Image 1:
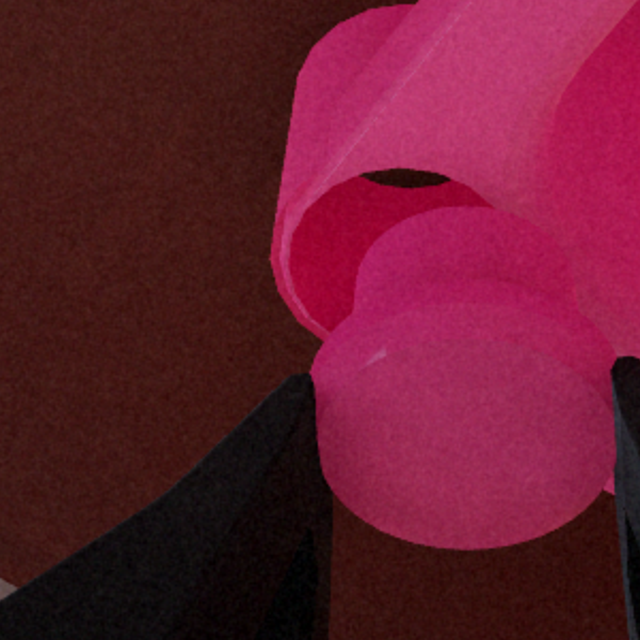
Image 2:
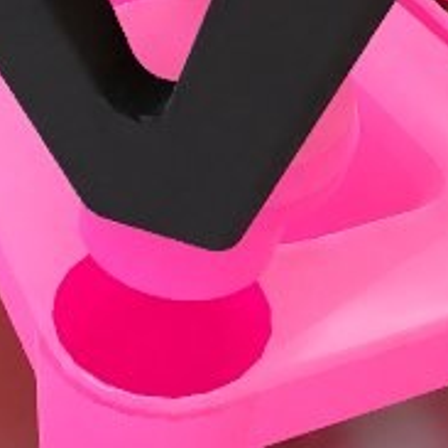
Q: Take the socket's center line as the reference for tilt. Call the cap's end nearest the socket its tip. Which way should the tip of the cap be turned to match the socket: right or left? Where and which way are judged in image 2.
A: Right

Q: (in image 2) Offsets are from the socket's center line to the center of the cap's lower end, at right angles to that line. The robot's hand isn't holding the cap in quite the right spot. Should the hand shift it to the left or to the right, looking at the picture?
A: It should shift it to the left.

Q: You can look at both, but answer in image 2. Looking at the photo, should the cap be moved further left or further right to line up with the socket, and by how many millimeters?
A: Further left, 0.8 mm

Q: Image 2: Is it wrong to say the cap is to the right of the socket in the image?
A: No

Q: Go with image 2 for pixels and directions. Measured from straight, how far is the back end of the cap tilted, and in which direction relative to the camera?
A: 3°, toward the camera

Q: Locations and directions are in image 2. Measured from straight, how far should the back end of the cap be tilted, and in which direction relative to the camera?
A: 3°, away from the camera

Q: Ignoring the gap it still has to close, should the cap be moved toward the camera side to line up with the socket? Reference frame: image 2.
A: Yes
